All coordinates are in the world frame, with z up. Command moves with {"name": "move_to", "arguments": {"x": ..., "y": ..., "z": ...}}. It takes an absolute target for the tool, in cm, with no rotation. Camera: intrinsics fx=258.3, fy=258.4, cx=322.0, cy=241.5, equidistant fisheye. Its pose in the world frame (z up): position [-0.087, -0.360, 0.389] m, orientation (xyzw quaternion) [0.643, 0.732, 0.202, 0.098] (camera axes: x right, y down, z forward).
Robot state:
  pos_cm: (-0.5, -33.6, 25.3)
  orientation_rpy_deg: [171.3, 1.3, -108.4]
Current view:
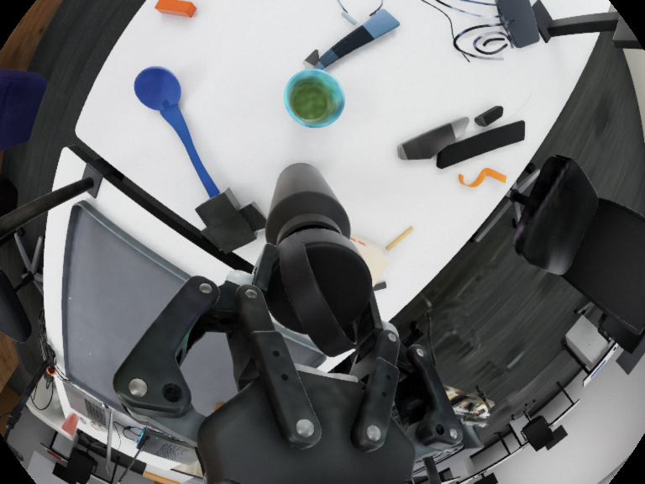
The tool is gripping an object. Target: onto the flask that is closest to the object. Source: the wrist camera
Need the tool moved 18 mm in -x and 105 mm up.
{"name": "move_to", "arguments": {"x": -2.3, "y": -33.6, "z": 35.8}}

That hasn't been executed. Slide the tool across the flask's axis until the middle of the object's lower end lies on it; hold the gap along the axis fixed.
{"name": "move_to", "arguments": {"x": -0.3, "y": -33.5, "z": 25.3}}

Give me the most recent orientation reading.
[171.3, 1.3, -108.4]
